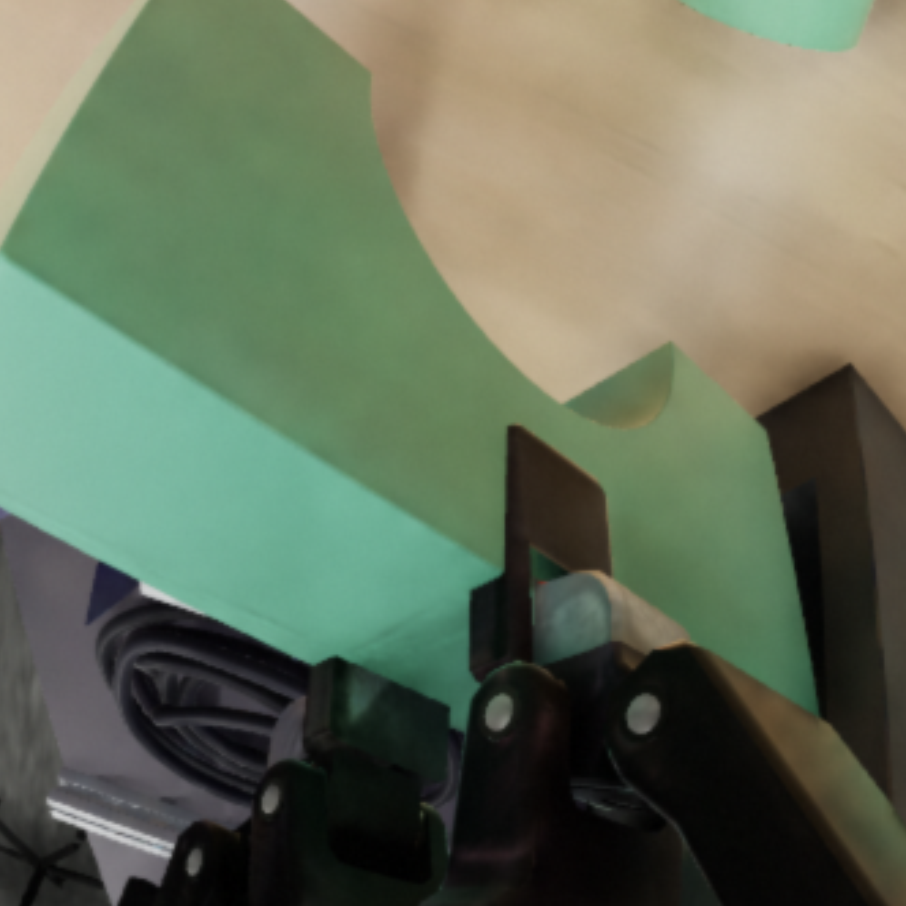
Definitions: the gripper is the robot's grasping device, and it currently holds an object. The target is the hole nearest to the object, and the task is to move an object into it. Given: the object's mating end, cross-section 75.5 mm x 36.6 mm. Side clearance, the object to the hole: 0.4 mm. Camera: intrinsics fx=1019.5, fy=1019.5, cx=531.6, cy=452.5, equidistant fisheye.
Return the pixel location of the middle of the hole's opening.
(747, 639)
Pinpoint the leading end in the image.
(719, 612)
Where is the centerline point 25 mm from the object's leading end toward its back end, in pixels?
(648, 563)
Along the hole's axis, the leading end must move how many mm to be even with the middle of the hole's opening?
10 mm
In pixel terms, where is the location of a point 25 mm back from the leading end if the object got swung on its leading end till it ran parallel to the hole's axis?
(641, 542)
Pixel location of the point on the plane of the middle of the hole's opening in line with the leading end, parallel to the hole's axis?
(748, 638)
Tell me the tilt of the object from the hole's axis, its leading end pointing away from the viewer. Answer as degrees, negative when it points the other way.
13.6
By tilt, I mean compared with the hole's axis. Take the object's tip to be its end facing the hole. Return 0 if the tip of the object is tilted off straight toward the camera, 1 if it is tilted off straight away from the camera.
1
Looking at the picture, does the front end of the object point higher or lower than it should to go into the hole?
higher
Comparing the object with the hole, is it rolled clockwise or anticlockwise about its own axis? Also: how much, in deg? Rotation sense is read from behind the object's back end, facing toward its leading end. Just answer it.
Anticlockwise, 1.0 deg
